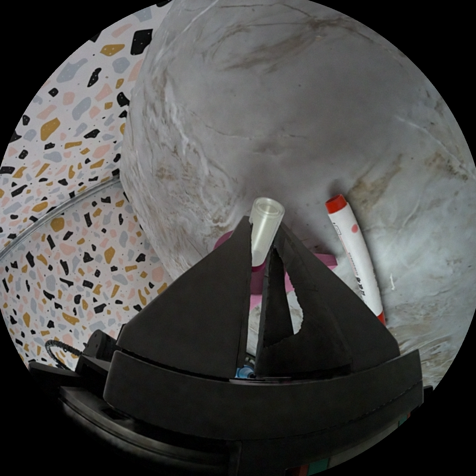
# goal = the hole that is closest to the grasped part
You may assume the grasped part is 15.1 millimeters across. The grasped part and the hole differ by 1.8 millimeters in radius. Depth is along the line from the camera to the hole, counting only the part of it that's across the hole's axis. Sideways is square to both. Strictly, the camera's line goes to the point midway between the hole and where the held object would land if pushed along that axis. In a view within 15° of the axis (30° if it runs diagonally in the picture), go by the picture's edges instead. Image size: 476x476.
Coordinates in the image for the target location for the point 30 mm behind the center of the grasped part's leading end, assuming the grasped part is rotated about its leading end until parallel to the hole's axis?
[271, 221]
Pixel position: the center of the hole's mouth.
[251, 258]
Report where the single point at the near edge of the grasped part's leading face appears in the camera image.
[247, 264]
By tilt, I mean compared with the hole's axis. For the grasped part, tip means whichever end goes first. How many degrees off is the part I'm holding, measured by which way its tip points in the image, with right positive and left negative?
7.0°
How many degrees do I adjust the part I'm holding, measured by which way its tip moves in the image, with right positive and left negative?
-7.0°
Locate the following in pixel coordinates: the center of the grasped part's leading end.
[252, 256]
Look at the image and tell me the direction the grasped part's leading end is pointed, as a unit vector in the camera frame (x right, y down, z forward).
[-0.15, 0.69, 0.71]
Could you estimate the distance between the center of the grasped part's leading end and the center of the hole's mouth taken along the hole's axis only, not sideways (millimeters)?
2.3 mm
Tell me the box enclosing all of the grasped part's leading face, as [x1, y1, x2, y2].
[239, 246, 264, 266]
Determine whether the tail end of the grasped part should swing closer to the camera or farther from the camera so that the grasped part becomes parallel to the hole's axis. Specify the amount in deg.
closer, 2.2°
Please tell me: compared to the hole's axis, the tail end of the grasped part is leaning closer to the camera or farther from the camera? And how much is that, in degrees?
farther, 2.2°
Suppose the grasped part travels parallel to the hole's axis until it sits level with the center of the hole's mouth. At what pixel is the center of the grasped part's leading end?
[251, 258]
